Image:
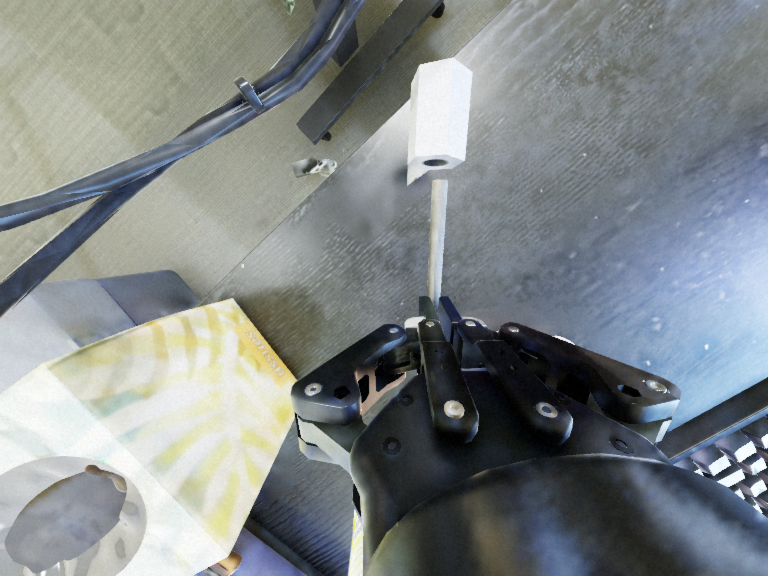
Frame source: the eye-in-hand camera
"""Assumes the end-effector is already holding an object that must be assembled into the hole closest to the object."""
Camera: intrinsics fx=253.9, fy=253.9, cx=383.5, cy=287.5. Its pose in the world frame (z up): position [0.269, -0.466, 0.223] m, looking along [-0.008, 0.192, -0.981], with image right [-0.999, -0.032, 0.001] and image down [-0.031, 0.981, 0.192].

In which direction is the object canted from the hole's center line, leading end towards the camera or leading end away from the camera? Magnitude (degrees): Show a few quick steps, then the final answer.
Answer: If it were straight, the object would be seen about 78° from end-on
It's seen about 87° from end-on
Its tail end leans 87 - 78 = 9° away from the camera, so its leading end points towards the camera
Answer: Towards, 9°

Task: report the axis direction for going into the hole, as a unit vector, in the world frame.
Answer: [0.00, -1.00, 0.00]

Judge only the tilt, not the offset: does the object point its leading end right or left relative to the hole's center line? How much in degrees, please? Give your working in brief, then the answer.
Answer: Leading end at (440,179)
50 mm back along its center line: (435,266)
If it were straight, that would be at (433,268)
The difference has a component of 1.3 px right
At about 1.66 px/mm, that's 1.3 / 1.66 = 0.8 mm
Its tail end leans asin(0.8 / 50) = 1° that way, so its leading end points left
Answer: Left, 1°

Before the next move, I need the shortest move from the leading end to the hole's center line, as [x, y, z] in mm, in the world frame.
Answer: [2.5, 0.0, -5.2]

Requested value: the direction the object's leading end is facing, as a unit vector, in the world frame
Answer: [0.05, -0.99, 0.16]

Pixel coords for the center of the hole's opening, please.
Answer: (435,162)

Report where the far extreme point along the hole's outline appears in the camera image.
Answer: (434,166)

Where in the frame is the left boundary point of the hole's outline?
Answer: (423,163)

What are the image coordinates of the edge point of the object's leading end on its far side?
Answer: (439,180)

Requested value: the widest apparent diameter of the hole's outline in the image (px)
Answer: 23 px

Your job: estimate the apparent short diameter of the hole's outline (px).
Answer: 7 px

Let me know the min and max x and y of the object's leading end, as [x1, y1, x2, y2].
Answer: [432, 179, 448, 180]

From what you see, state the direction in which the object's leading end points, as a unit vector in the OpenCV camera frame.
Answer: [-0.01, -0.94, -0.35]

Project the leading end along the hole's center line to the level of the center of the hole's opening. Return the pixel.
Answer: (441,160)
